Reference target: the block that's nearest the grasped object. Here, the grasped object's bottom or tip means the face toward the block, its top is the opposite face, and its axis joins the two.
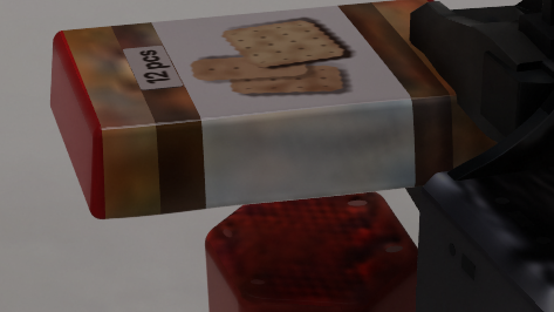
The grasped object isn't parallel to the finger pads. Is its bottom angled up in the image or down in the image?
Down
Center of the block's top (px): (311, 239)
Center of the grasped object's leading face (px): (275, 144)

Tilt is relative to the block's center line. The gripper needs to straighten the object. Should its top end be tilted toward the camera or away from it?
toward

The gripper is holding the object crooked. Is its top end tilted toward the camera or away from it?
away

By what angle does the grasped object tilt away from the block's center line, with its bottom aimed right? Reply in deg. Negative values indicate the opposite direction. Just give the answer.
-3

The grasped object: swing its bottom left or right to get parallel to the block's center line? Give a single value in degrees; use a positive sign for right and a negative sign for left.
3
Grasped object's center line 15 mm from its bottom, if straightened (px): (273, 74)
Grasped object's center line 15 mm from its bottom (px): (277, 67)
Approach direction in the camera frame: [0.05, 0.85, 0.53]
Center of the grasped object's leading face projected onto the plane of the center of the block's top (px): (281, 295)

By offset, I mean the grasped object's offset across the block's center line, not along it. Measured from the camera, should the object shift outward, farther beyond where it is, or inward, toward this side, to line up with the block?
Outward

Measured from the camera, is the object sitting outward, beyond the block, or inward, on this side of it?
Inward
